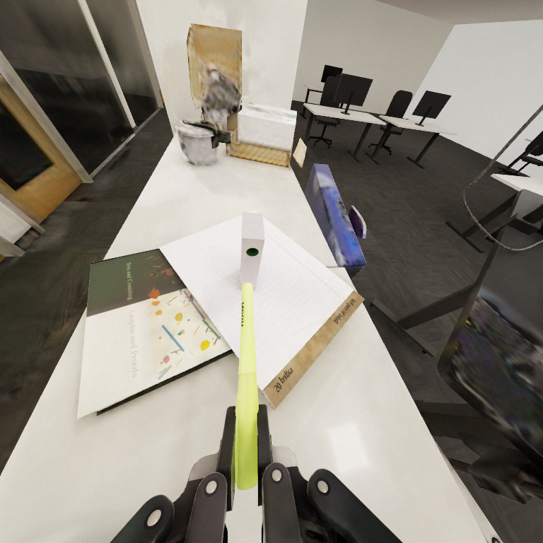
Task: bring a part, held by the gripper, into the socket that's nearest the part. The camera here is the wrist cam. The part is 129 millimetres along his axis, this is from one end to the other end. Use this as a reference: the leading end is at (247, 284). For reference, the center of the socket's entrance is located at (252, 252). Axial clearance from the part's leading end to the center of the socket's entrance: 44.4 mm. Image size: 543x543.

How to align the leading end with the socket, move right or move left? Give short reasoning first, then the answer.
Leading end at (247, 284), socket at (252, 252)
Gap along the axis ≈ 44.4 mm
Pushed straight in, it lands at (247, 251)
Its miss has a component of 5.4 px left
Scale that way ≈ 0.87 px/mm
Offset = 5.4 / 0.87 = 6.2 mm
Answer: right
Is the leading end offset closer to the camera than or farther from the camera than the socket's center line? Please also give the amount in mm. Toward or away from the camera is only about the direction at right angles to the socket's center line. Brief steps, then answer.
Leading end at (247, 284), socket at (252, 252)
Gap along the axis ≈ 44.4 mm
Pushed straight in, it lands at (247, 251)
Its miss has a component of 0.7 px closer to the camera
Scale that way ≈ 0.59 px/mm
Offset = 0.7 / 0.59 = 1.2 mm
Answer: 1.2 mm closer
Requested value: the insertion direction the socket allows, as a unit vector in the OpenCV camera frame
[-0.09, -0.81, 0.58]
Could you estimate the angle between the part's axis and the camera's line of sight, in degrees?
58
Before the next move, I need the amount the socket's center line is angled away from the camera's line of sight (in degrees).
47
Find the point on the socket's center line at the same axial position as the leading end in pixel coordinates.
(253, 284)
